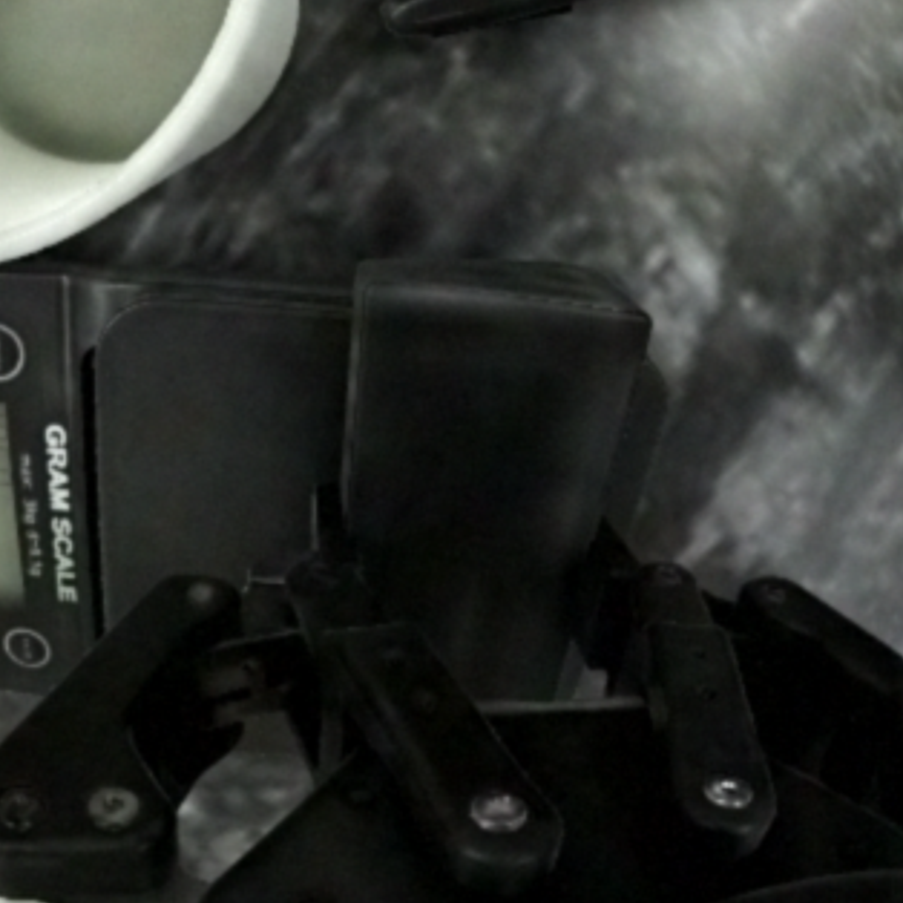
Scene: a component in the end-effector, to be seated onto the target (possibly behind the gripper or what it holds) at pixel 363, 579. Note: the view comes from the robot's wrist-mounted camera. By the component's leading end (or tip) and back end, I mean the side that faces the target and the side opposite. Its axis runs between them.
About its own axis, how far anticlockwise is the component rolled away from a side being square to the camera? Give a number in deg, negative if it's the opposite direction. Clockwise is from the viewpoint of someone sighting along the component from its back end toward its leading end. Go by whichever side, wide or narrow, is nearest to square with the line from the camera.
-20.8
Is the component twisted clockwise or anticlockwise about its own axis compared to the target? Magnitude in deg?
Anticlockwise, 2.2°
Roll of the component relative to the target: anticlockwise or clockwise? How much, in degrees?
Anticlockwise, 2.2°
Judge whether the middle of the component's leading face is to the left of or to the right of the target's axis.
Right
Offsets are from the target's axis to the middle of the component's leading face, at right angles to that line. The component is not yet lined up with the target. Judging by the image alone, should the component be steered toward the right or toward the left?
Toward the left
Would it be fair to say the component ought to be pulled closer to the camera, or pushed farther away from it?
pushed
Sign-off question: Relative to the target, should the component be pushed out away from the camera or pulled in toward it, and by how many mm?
Out away from the camera, 13.9 mm
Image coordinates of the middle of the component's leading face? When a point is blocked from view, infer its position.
x=444, y=535
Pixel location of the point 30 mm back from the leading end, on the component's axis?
x=466, y=618
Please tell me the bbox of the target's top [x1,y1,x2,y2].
[90, 294, 684, 771]
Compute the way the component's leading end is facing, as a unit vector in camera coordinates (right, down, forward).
[0.02, -0.49, 0.87]
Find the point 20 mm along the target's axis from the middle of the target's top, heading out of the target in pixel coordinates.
x=366, y=631
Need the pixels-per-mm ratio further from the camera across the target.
3.5
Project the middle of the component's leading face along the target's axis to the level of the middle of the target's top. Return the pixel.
x=440, y=517
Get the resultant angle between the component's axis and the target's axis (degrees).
1.2°
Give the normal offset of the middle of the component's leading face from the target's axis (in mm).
24.2 mm
